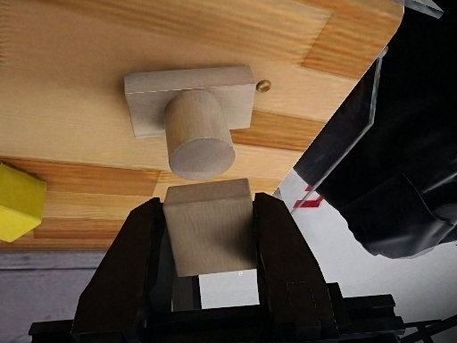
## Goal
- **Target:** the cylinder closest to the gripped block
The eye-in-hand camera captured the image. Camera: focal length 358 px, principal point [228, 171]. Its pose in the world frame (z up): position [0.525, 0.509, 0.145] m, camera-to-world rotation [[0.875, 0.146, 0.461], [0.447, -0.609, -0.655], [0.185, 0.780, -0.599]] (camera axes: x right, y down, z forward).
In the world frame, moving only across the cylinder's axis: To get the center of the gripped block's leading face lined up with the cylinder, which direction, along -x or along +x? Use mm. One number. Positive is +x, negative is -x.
1.2
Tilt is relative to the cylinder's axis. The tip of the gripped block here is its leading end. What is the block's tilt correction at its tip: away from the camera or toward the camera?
The tip needs 29° toward the camera.
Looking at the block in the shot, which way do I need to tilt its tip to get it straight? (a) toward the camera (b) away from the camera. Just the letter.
a
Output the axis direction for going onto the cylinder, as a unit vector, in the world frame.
[0.00, 0.00, -1.00]
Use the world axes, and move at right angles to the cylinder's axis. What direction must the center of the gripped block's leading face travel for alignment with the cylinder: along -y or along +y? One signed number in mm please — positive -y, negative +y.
2.1
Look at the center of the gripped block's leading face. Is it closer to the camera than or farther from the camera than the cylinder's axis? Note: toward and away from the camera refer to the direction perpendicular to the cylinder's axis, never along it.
closer
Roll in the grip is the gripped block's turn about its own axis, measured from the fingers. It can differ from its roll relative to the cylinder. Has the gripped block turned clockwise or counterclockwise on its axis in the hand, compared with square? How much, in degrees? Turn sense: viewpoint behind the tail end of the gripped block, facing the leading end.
counterclockwise, 2 degrees
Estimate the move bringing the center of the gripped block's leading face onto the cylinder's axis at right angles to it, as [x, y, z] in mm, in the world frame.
[1.2, -2.1, 0.0]
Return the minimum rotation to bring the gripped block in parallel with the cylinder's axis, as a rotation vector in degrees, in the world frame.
[22, 21, 0]
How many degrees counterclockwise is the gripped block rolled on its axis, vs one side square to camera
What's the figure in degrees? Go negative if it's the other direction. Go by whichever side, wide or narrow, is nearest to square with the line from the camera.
9
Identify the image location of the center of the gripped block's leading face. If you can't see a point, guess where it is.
[213, 217]
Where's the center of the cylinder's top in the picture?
[202, 160]
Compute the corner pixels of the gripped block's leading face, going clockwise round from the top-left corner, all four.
[167, 185], [248, 176], [255, 246], [181, 254]
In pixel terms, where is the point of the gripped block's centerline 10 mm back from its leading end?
[212, 232]
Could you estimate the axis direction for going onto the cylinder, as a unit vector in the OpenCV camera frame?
[-0.18, -0.78, 0.60]
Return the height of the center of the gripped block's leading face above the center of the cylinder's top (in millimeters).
30.3 mm
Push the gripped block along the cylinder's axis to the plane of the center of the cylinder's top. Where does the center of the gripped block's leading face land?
[202, 157]
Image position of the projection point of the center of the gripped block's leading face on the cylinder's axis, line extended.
[213, 220]
